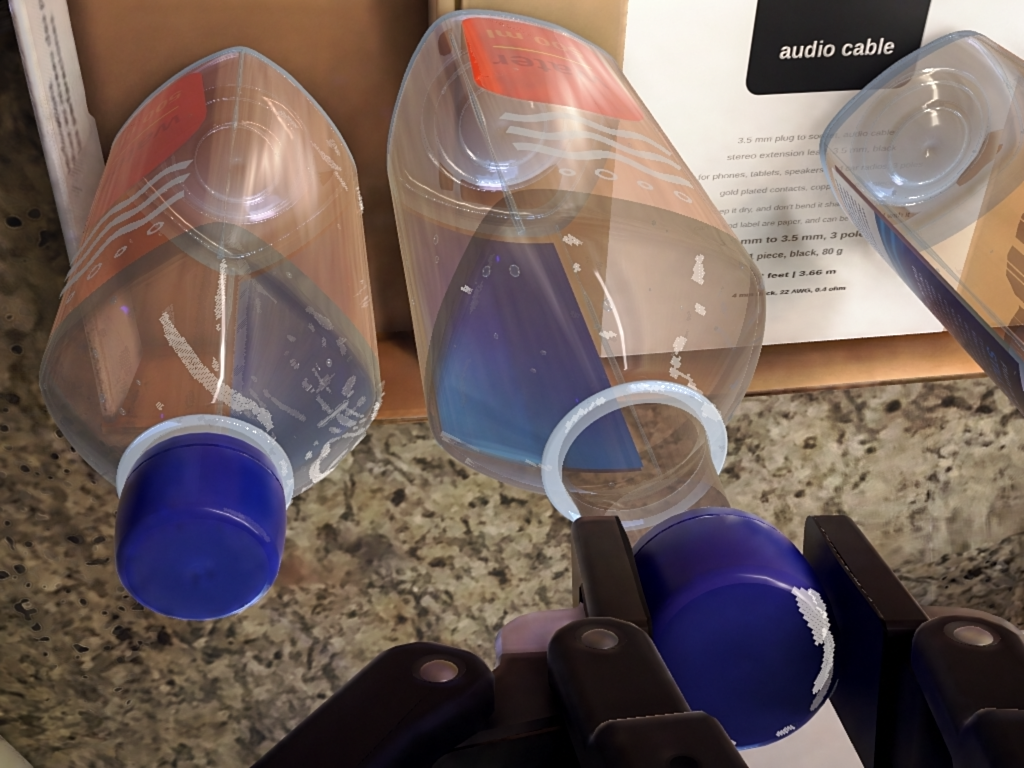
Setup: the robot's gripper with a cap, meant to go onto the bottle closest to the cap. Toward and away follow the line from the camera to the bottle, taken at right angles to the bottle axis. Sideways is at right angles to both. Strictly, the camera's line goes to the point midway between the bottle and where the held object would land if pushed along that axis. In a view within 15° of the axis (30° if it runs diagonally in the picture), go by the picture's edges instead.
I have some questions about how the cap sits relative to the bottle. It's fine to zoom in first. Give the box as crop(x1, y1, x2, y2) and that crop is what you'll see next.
crop(420, 328, 860, 768)
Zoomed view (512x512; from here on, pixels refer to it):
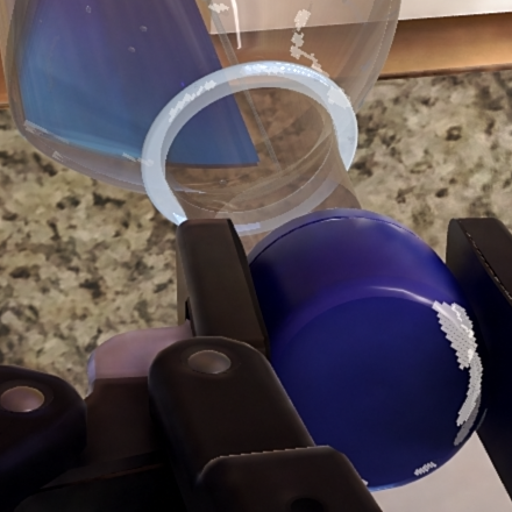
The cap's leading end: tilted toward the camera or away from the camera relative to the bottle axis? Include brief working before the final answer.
If it were straight, the cap would be seen about 50° from end-on
It's seen about 29° from end-on
Its rear end leans 50 - 29 = 21° toward the camera, so its leading end points away from the camera
=> Away
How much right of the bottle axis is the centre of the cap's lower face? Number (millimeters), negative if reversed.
2.9
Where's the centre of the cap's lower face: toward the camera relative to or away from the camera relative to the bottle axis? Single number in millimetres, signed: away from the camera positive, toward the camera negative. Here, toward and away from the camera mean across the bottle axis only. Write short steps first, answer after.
Leading end at (335, 309), bottle at (283, 238)
Gap along the axis ≈ 11.9 mm
Pushed straight on, it lands at (309, 246)
Its miss has a component of 16.5 px away from the camera
Scale that way ≈ 4.97 px/mm
Offset = 16.5 / 4.97 = 3.3 mm
=> 3.3
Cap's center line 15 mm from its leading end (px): (361, 364)
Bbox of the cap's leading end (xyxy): [224, 204, 445, 408]
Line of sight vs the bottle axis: 47°
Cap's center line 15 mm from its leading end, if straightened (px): (372, 398)
